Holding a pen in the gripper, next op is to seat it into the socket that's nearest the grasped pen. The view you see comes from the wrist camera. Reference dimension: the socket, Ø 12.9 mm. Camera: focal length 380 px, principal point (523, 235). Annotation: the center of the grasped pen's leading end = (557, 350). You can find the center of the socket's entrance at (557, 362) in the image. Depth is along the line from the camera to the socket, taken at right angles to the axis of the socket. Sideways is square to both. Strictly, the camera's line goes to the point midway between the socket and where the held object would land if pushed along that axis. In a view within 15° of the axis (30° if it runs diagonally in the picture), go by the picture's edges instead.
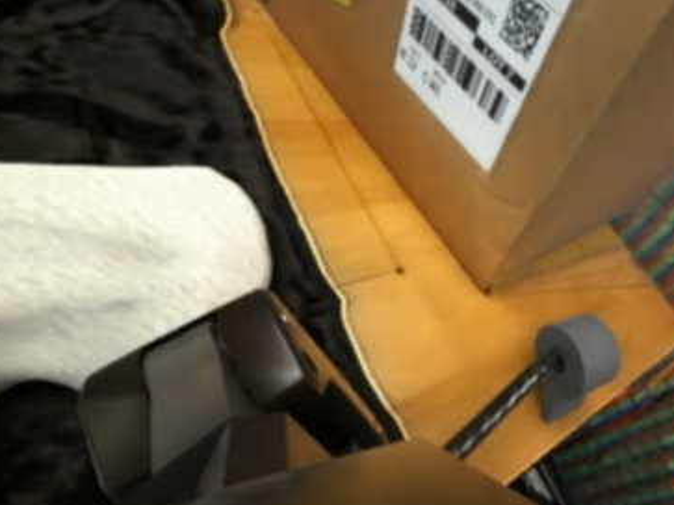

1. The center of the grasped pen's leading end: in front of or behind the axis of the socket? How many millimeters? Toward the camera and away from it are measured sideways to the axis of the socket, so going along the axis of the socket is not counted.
In front, 6.0 mm
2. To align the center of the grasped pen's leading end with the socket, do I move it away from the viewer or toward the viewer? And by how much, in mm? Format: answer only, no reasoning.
Away, 6.0 mm
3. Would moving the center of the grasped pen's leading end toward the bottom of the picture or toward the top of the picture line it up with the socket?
Down
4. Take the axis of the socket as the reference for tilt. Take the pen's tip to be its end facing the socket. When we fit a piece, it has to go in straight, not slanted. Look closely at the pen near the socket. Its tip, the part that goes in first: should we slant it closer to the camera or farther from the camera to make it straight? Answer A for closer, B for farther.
A
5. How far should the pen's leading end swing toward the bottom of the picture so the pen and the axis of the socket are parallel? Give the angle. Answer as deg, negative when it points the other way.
17
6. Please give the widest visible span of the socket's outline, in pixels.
24 px
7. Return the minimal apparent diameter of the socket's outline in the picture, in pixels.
14 px
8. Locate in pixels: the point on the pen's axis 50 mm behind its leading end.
(497, 409)
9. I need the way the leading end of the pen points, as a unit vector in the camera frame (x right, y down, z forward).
[0.61, -0.32, 0.72]
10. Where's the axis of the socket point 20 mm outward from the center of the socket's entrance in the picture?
(529, 373)
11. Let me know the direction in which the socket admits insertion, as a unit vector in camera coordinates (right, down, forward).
[0.79, -0.10, 0.60]
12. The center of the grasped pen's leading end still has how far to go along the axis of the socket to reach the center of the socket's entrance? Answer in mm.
1.6 mm
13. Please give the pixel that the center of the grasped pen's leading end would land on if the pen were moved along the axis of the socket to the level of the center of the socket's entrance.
(559, 349)
